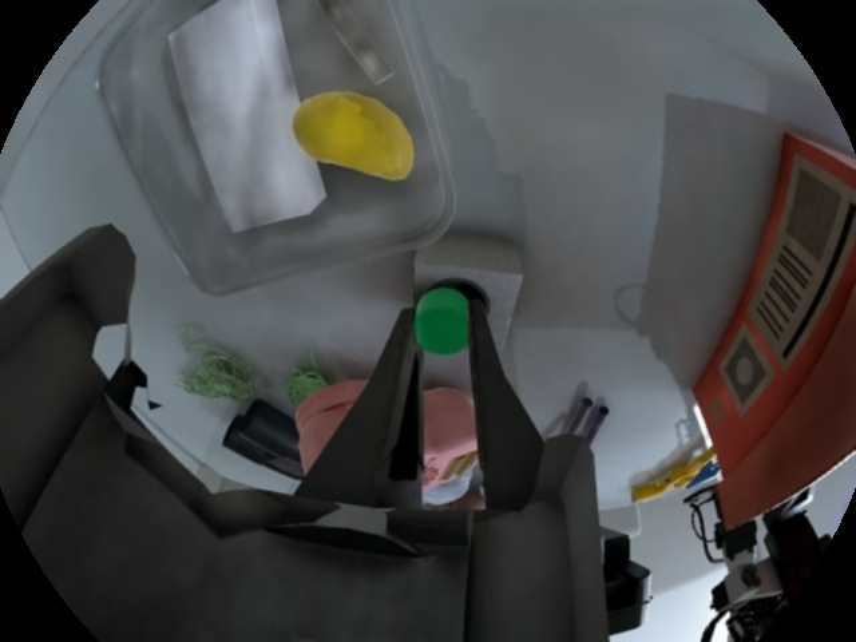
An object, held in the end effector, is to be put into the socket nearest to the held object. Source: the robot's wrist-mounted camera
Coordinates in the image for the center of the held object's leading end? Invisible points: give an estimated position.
[444, 312]
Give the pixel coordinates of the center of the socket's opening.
[456, 307]
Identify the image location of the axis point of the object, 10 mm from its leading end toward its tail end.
[442, 328]
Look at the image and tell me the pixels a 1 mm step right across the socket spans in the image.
2.6
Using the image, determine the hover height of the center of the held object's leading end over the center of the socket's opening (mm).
3.7
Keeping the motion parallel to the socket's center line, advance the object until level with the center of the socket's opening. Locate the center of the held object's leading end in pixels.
[444, 306]
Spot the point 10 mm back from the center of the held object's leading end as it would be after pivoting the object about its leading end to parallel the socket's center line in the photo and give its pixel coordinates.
[442, 331]
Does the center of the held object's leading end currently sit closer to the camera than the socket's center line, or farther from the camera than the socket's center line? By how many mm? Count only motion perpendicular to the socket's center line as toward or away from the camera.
0.1 mm farther
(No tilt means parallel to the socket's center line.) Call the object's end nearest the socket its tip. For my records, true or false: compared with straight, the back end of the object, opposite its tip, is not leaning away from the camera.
True
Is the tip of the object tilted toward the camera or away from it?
away
